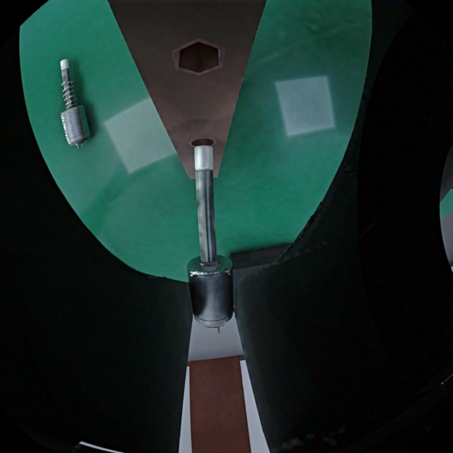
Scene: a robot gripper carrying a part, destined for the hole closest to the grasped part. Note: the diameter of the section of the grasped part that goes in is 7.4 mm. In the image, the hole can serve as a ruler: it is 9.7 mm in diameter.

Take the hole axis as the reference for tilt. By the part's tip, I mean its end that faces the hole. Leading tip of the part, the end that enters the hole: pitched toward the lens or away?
Toward the lens
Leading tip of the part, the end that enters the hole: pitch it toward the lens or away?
Away
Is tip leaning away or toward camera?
toward
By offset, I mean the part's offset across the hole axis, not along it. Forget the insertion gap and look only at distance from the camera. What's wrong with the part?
Too close to the camera.
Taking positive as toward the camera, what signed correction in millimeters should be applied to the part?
-3.1 mm
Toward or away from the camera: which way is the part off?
Toward the camera
